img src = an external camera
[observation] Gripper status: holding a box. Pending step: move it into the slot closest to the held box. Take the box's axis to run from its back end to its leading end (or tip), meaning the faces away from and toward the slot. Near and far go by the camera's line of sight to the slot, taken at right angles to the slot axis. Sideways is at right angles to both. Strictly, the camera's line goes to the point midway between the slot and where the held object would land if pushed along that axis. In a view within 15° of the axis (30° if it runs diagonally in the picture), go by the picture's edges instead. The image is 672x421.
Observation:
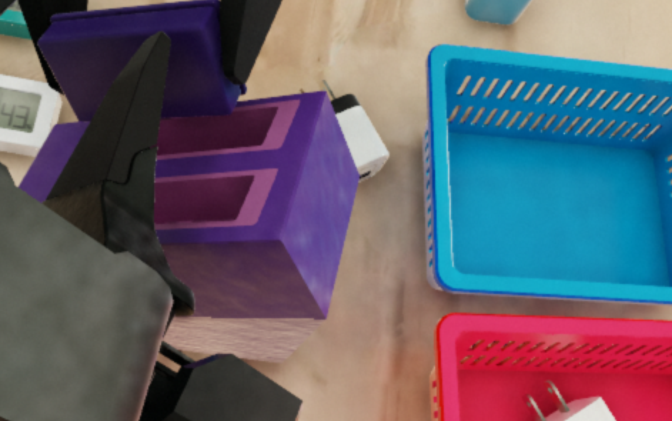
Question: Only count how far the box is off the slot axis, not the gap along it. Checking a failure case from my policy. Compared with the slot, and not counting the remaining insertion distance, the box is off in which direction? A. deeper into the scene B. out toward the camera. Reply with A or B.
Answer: A

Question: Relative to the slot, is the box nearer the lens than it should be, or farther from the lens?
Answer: Farther
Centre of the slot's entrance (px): (191, 134)
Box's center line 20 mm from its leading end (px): (138, 55)

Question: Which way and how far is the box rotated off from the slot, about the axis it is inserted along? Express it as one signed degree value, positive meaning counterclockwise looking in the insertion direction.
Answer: +2°

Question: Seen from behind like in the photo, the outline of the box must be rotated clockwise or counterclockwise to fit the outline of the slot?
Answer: clockwise

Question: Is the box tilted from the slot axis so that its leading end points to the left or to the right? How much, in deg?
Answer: 8 deg left

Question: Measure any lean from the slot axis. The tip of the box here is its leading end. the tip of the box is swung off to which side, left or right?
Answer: left
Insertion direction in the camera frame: [0.34, 0.59, 0.73]
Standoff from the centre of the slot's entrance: 11 mm
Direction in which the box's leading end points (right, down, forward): [0.21, 0.67, 0.71]
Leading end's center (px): (161, 108)
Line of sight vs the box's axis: 60 deg
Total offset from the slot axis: 7 mm
